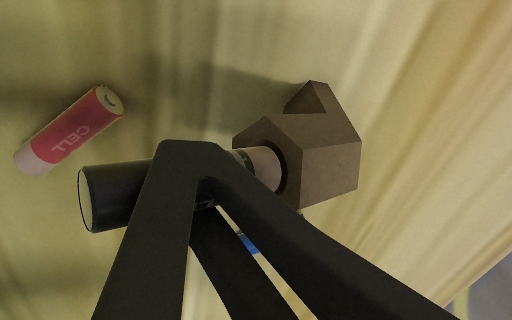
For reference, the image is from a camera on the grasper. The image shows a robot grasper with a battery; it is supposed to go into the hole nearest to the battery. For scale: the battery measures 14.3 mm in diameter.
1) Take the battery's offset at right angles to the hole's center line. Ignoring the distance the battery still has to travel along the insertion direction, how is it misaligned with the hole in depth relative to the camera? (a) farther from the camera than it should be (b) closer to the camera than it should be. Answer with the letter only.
b
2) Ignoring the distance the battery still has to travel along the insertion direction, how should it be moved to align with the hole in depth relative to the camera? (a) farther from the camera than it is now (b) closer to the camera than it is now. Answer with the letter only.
a
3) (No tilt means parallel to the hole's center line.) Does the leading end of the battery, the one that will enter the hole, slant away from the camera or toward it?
toward
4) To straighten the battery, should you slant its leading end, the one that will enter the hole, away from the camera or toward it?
away
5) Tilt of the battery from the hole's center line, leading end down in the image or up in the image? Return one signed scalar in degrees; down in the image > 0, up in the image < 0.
1.1
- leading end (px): (269, 169)
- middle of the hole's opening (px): (263, 170)
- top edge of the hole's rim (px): (256, 139)
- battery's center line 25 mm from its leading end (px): (194, 181)
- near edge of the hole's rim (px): (287, 165)
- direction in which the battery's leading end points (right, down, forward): [0.79, -0.11, 0.61]
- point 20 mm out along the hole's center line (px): (212, 180)
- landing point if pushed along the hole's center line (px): (272, 168)
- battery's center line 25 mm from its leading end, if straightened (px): (201, 182)
